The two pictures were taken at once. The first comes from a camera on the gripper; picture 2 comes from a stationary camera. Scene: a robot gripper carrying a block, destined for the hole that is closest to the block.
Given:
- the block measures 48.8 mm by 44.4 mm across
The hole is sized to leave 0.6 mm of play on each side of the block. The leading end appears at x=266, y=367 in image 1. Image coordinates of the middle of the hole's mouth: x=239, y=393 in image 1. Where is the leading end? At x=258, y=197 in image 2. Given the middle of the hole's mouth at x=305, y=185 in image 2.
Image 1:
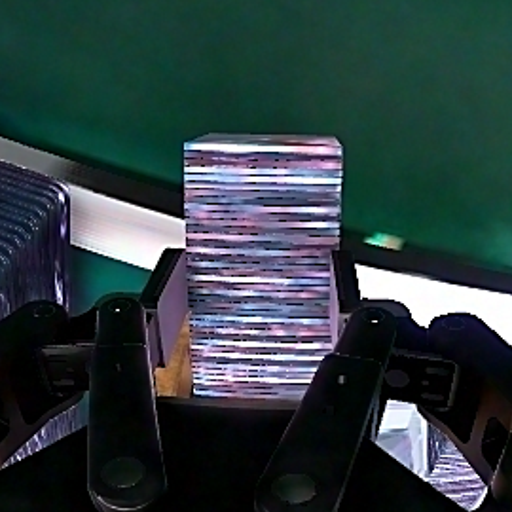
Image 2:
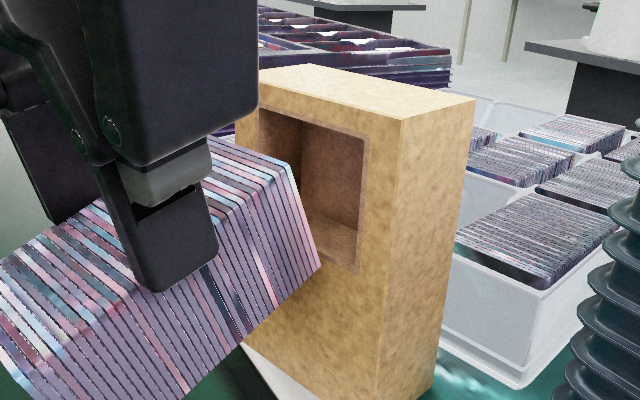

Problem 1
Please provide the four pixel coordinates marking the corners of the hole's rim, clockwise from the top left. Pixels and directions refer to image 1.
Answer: x=187, y=347, x=303, y=354, x=301, y=444, x=166, y=434
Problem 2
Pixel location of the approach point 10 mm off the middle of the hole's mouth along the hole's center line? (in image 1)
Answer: x=237, y=378
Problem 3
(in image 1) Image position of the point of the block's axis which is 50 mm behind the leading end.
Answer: x=266, y=246
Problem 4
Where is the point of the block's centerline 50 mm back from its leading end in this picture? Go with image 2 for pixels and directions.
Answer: x=141, y=290
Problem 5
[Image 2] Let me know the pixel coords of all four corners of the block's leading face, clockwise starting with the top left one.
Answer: x=195, y=129, x=289, y=163, x=322, y=267, x=234, y=222
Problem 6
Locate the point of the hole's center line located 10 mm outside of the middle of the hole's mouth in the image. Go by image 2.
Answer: x=283, y=192
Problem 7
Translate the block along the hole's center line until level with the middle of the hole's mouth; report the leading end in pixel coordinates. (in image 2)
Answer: x=283, y=188
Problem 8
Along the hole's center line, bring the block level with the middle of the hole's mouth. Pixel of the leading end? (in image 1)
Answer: x=267, y=385
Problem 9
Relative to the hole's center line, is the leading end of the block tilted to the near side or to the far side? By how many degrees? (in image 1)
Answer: near side, 21°
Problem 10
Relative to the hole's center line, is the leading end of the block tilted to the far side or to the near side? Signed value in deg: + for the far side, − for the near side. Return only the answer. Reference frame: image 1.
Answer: -21
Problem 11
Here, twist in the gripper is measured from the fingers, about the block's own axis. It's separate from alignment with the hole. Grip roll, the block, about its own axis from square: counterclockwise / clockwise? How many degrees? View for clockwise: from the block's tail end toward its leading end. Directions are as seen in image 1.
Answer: 0°
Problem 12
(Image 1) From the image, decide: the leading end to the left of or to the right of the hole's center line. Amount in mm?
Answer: right, 11.5 mm
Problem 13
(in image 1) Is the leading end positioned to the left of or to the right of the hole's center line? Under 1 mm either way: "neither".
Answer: right
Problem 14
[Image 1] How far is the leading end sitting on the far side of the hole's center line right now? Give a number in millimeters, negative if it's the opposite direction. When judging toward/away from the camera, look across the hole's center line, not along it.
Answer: +3.1
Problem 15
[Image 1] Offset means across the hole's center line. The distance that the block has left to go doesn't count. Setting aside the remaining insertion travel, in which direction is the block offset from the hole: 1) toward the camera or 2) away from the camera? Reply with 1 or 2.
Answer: 2
